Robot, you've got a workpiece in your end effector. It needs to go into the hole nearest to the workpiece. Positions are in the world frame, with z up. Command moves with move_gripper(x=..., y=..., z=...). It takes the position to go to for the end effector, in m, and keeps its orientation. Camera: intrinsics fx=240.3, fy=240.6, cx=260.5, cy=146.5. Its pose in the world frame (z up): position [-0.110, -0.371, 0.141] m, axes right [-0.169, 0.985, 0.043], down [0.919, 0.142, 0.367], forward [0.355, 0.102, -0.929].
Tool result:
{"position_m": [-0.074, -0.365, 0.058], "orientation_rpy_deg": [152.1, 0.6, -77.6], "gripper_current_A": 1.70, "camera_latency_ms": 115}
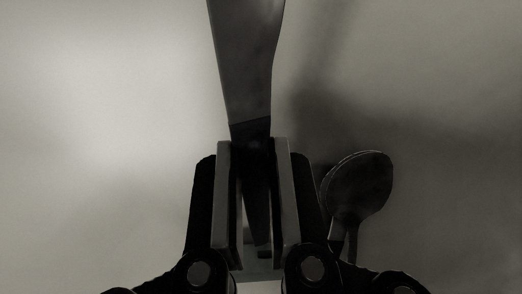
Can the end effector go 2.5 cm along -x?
move_gripper(x=-0.099, y=-0.365, z=0.058)
